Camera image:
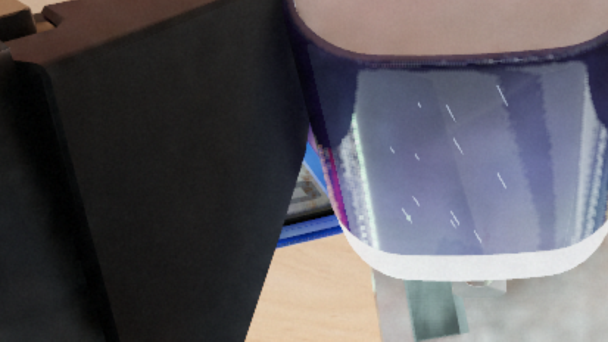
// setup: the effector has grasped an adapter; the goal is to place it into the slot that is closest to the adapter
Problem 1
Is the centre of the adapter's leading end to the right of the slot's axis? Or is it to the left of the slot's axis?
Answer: Right

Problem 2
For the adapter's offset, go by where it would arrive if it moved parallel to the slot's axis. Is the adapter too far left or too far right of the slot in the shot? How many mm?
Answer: Right, 5.3 mm

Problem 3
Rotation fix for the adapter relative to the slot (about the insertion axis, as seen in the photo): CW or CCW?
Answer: CCW

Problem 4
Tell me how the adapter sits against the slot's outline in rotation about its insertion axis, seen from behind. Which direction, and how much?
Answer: Clockwise, 10 degrees

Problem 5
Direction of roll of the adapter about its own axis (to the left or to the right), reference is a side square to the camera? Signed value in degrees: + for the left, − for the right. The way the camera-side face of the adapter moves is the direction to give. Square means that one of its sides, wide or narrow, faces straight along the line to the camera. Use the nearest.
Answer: 1

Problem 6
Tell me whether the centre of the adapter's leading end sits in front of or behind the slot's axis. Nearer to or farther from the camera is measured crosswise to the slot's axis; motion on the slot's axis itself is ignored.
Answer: Behind

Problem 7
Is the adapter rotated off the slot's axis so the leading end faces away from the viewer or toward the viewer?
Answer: Toward

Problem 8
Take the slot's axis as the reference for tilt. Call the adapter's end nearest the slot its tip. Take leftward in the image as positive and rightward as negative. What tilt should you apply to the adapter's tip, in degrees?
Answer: 6°

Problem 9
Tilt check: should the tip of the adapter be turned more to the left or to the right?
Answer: left

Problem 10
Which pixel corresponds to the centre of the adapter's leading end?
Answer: [478, 247]

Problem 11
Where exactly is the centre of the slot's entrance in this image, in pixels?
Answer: [431, 279]

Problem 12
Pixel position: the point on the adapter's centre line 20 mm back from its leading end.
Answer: [473, 151]

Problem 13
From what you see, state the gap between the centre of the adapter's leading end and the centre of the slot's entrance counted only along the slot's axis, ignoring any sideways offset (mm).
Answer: 4.2 mm

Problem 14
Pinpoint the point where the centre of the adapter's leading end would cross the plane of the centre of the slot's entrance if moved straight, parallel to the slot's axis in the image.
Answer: [476, 258]
